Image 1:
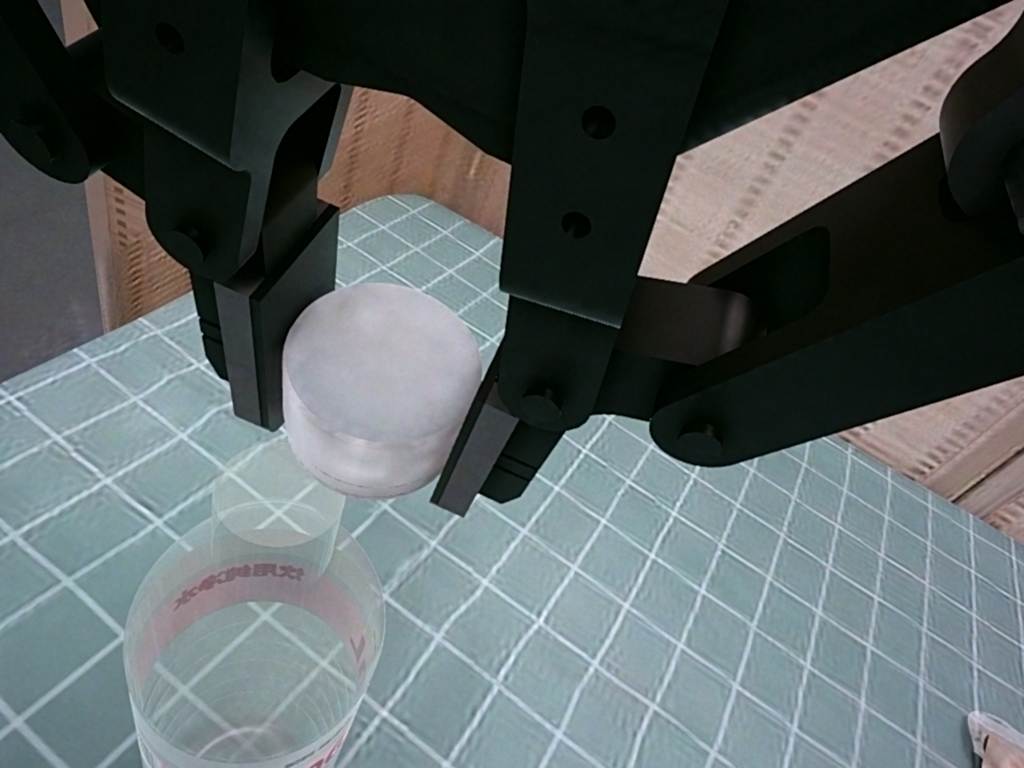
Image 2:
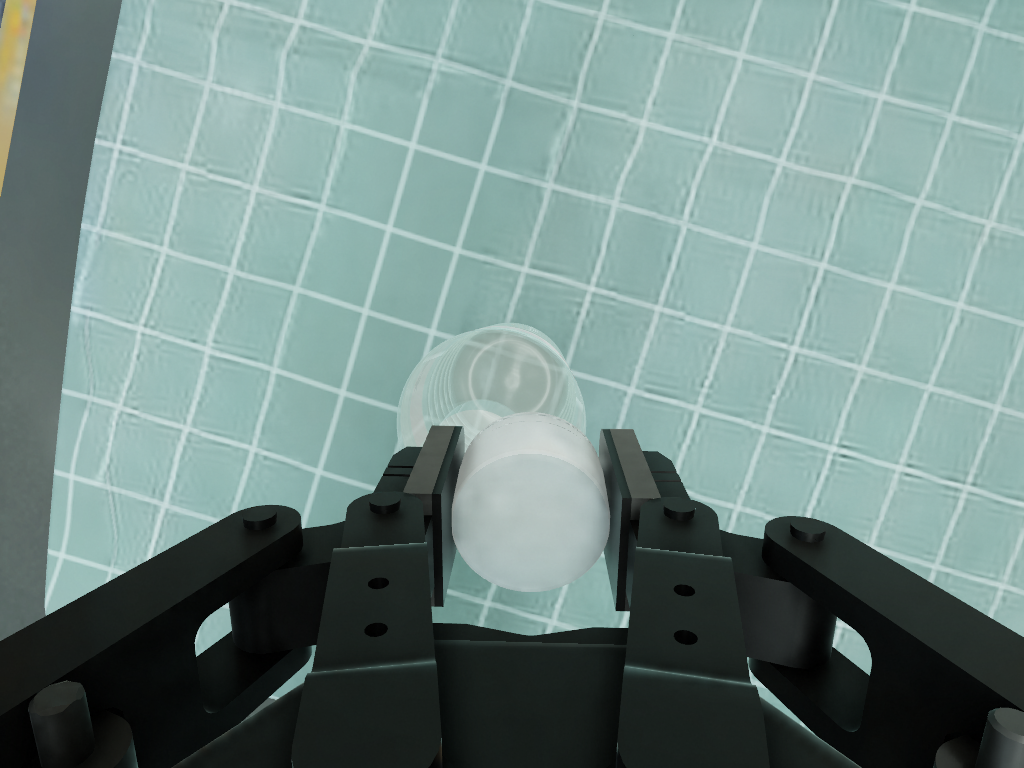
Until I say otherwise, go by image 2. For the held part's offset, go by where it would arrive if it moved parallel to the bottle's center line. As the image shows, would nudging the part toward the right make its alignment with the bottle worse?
Yes

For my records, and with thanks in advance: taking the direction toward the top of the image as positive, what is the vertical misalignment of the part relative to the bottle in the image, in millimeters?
+2.1 mm

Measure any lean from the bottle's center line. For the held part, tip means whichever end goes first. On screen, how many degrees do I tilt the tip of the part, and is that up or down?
13°, down
